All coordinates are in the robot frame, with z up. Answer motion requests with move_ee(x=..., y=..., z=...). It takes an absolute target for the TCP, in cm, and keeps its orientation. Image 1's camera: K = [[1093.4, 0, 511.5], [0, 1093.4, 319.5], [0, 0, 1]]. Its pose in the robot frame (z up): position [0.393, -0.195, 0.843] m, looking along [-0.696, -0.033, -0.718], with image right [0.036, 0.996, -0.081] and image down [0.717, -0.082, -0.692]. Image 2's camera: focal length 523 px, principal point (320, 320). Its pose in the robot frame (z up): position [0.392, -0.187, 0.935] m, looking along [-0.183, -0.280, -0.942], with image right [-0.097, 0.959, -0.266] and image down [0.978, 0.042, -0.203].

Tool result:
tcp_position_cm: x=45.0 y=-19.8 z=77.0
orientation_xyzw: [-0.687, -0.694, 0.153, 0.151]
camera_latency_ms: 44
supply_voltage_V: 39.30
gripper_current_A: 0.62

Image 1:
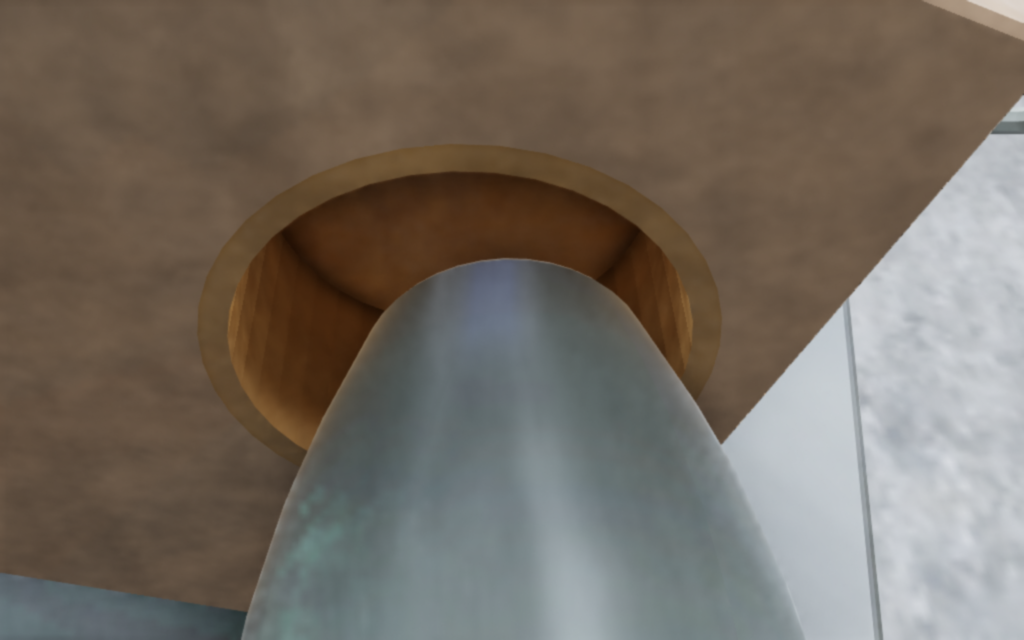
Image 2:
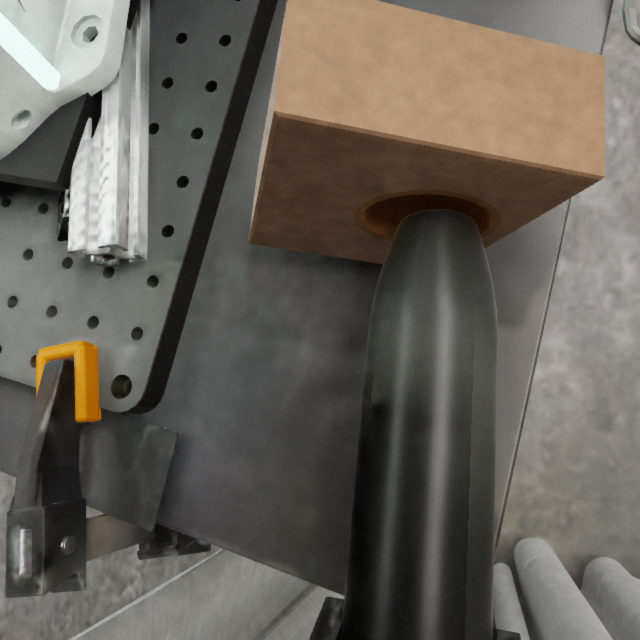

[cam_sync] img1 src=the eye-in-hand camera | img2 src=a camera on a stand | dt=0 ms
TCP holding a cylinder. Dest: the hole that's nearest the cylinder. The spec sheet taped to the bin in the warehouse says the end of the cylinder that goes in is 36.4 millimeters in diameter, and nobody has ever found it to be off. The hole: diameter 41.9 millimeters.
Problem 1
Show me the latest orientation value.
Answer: [-0.687, -0.694, 0.153, 0.151]
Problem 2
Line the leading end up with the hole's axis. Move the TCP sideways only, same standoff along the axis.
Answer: move_ee(x=45.0, y=-20.2, z=77.0)
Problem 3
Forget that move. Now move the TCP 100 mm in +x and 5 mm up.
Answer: move_ee(x=55.0, y=-19.8, z=77.5)
